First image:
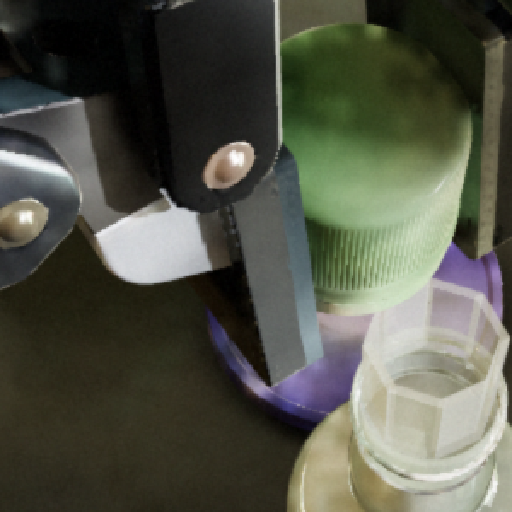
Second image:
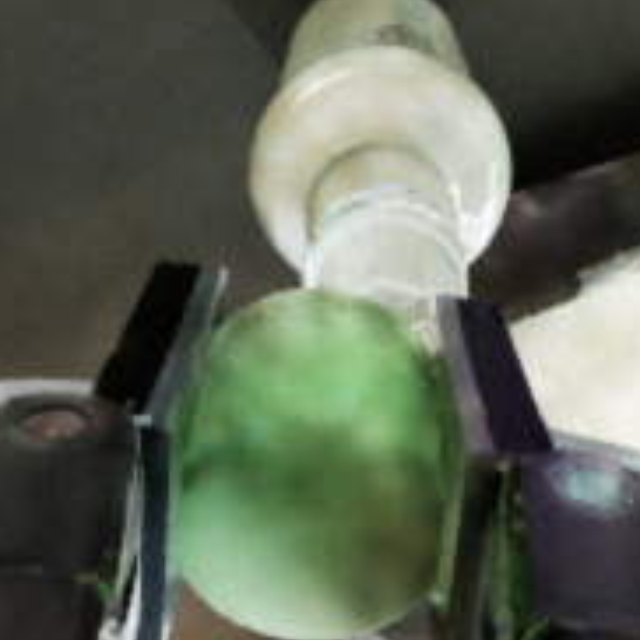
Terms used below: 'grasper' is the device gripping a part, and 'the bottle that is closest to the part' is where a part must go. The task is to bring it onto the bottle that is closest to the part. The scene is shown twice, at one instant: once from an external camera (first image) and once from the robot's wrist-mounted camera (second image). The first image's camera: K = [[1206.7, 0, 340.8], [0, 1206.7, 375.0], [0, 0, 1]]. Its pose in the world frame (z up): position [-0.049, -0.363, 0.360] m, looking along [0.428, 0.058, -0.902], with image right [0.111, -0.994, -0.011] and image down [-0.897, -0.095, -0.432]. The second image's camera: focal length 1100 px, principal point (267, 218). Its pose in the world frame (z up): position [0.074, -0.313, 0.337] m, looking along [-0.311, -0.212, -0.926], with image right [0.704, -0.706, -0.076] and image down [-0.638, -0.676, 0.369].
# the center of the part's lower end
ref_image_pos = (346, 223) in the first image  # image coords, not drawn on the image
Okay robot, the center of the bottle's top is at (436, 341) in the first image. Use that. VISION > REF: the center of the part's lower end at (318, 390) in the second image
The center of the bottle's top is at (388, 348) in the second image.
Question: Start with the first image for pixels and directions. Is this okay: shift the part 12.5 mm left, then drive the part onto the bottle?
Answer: No. That move goes the wrong way. Tilt the part's rear end 2.3° left and 3.7° away from the camera, pivoting on its leading end. Move the part 12.5 mm right. Then slide it straight on.
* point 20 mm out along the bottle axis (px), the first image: (445, 268)
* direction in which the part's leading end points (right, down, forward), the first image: [-0.02, 0.37, 0.93]
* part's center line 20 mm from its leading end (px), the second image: (307, 520)
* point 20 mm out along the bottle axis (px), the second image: (392, 432)
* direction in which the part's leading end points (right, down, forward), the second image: [0.09, -0.44, 0.89]
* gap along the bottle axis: 27.3 mm
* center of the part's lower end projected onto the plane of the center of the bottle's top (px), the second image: (325, 280)
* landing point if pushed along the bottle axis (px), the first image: (347, 328)
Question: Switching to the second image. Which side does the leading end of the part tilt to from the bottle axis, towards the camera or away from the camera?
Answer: towards
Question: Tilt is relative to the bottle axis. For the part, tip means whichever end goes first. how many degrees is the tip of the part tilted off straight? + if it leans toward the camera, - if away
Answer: +4.3°
